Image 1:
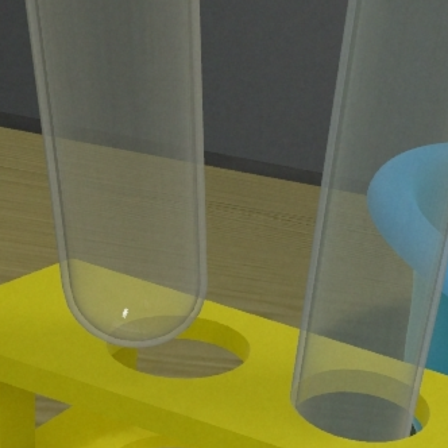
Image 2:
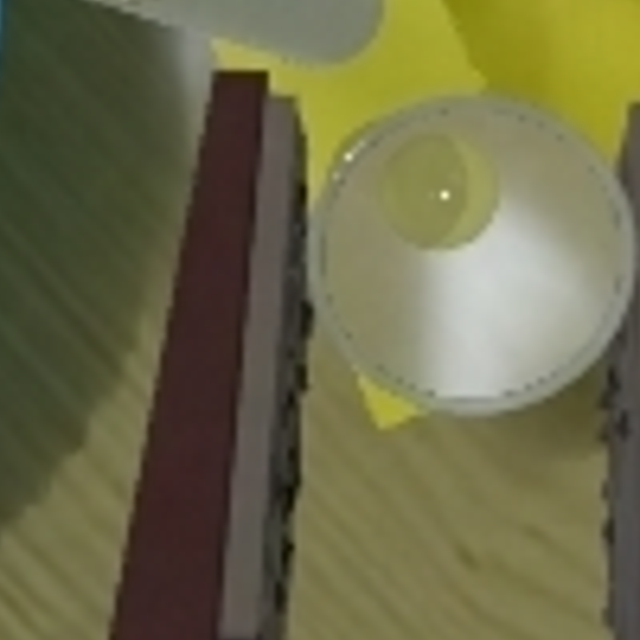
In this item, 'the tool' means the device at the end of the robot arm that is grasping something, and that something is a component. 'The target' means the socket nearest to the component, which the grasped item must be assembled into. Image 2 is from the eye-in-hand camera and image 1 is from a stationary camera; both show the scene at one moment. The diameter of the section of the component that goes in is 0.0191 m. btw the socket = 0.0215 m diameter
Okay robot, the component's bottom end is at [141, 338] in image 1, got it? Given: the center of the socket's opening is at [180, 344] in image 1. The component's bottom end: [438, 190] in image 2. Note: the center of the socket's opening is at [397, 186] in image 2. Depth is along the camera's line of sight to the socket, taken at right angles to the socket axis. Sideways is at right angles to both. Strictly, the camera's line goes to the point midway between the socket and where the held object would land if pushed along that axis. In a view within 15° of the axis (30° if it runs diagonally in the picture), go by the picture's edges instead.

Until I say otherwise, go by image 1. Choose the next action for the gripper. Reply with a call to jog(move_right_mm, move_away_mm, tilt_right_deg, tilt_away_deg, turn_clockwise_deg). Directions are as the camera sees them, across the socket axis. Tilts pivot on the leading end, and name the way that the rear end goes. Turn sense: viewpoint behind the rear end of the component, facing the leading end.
jog(5.7, 3.2, 6, 3, 0)
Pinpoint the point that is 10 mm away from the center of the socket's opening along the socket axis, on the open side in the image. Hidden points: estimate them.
[185, 288]
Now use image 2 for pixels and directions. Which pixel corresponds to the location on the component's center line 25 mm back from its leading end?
[440, 193]
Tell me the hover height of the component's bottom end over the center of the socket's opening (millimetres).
2.4
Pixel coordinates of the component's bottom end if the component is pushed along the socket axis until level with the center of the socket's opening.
[440, 190]
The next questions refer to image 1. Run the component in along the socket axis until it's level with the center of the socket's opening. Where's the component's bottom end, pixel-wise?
[140, 352]
